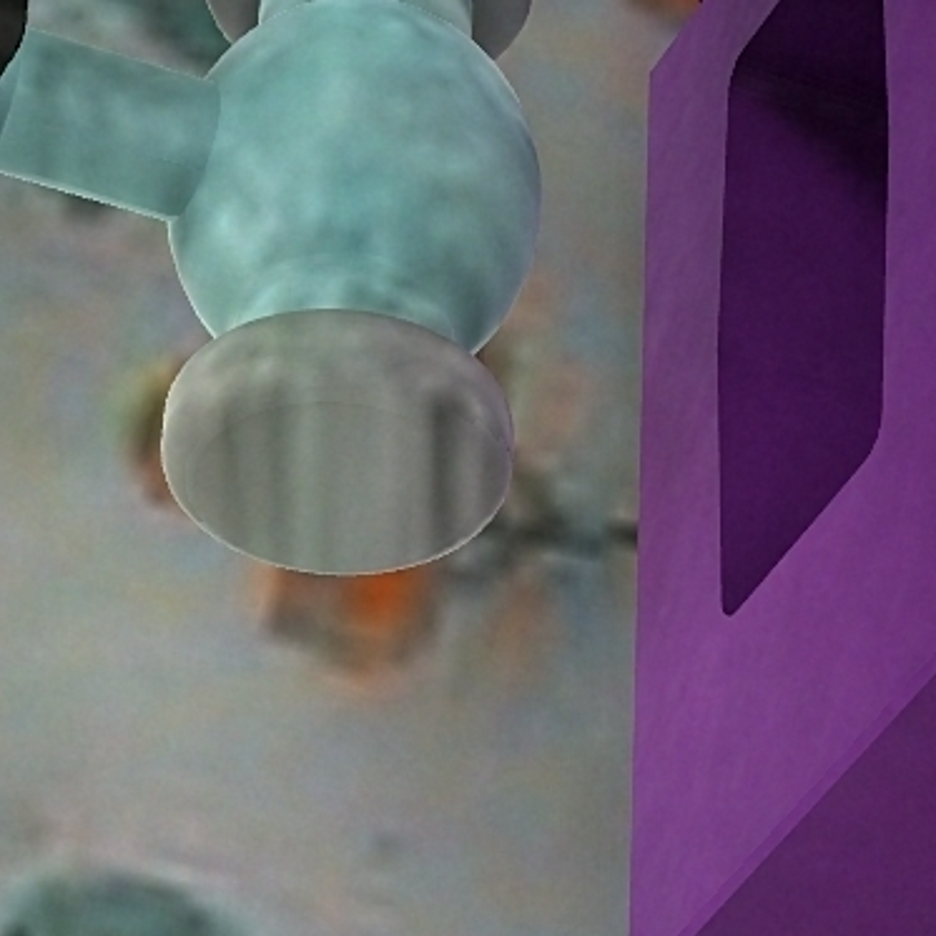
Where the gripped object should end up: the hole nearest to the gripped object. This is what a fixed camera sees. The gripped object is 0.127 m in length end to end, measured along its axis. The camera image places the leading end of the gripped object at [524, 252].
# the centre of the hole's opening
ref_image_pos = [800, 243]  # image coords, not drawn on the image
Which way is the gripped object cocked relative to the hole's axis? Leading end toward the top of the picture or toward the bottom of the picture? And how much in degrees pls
0.1 degrees down

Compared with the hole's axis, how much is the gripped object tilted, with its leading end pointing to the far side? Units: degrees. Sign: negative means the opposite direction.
+0.1

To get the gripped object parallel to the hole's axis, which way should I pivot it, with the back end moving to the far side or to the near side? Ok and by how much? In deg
0.1 degrees to the far side

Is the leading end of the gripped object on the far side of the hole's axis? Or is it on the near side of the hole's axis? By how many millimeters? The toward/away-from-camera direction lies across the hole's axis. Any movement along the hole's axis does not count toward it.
10 mm to the far side

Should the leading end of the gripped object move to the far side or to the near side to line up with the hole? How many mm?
10 mm to the near side

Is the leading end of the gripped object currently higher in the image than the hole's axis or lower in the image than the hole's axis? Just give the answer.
Lower

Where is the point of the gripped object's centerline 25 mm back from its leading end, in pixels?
[295, 182]

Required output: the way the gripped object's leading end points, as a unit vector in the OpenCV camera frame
[0.92, 0.26, 0.28]

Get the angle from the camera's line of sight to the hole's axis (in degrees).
69.8

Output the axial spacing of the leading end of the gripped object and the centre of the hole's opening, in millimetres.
25

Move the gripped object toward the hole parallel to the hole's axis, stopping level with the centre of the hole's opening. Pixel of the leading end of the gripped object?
[744, 318]

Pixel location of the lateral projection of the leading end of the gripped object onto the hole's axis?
[577, 175]

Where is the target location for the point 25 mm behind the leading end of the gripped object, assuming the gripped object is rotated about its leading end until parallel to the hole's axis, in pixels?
[295, 183]
